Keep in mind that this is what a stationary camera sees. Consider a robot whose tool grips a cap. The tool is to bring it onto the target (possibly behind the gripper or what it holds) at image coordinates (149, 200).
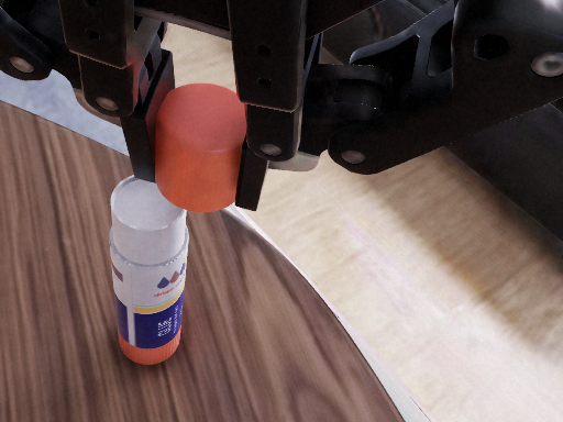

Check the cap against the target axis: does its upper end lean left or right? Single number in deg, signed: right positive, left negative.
-0.7
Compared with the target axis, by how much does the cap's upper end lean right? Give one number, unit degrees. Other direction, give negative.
-0.7
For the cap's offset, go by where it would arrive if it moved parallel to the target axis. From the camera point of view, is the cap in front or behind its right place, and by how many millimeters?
In front, 3.6 mm
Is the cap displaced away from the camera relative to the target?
No
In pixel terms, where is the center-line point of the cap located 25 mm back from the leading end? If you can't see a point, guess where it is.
(206, 115)
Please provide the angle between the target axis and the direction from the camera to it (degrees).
38.5°
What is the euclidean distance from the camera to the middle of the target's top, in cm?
19.4 cm
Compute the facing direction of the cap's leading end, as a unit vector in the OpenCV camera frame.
[-0.16, 0.61, 0.78]
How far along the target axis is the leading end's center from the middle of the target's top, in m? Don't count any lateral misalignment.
0.0170 m
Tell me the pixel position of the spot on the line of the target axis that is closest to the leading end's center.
(149, 164)
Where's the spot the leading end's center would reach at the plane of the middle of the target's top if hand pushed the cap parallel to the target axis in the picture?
(197, 211)
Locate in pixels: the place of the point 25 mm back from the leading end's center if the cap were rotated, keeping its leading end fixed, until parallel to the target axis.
(207, 115)
